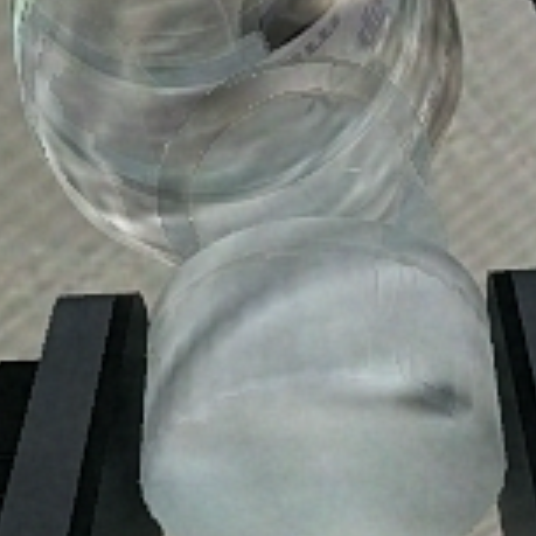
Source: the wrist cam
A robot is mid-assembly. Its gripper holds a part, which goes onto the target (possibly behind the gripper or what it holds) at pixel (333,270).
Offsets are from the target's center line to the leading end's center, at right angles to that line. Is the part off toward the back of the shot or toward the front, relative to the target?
Toward the front

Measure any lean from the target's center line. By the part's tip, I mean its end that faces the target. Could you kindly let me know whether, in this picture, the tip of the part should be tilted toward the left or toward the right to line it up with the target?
The tip should be tilted toward the left.

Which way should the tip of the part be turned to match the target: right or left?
Left

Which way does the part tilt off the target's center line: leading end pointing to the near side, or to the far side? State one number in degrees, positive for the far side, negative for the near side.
-6

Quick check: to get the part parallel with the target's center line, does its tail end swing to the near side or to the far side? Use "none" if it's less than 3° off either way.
near side

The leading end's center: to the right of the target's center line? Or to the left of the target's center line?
left

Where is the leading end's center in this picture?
[320, 338]

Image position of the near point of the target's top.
[297, 178]

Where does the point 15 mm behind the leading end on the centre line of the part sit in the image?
[326, 479]

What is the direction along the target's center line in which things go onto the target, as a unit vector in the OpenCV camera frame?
[-0.26, -0.58, 0.78]

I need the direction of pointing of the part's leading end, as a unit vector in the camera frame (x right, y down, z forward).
[-0.05, -0.72, 0.70]

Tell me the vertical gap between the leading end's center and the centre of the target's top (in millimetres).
17.2 mm

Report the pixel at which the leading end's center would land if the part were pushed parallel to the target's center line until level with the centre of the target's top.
[278, 229]
